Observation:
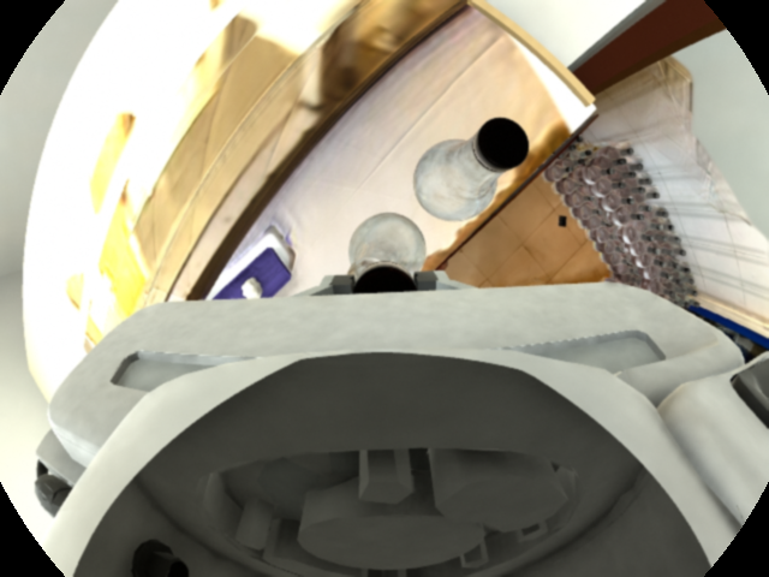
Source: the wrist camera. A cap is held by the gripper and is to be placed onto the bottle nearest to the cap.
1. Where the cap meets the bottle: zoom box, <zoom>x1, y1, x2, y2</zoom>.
<zoom>300, 190, 450, 340</zoom>
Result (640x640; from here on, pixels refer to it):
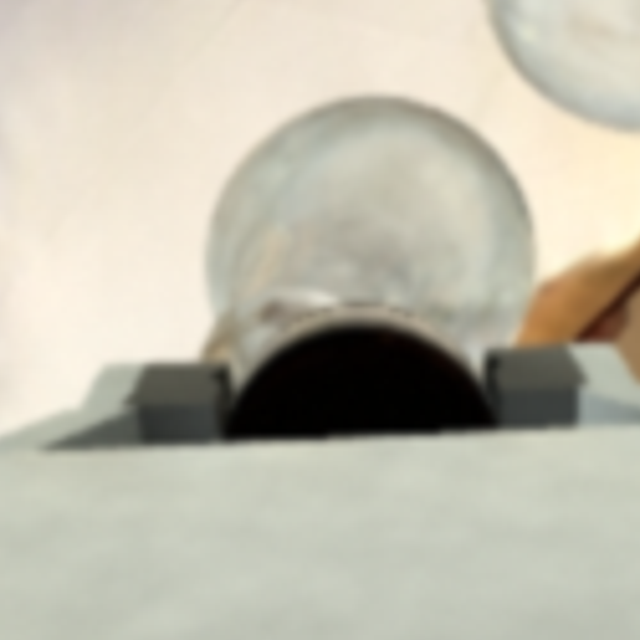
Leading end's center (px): (360, 429)
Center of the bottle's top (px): (278, 403)
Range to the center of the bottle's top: 16.8 cm
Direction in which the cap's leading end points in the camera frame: [-0.01, -0.24, 0.97]
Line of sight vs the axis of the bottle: 16 deg
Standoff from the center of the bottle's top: 21.0 mm
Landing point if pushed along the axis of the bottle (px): (374, 389)
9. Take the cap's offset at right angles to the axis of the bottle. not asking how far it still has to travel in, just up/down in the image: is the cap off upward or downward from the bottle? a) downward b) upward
b
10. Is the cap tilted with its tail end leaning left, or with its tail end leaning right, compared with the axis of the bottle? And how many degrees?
Right, 5 deg
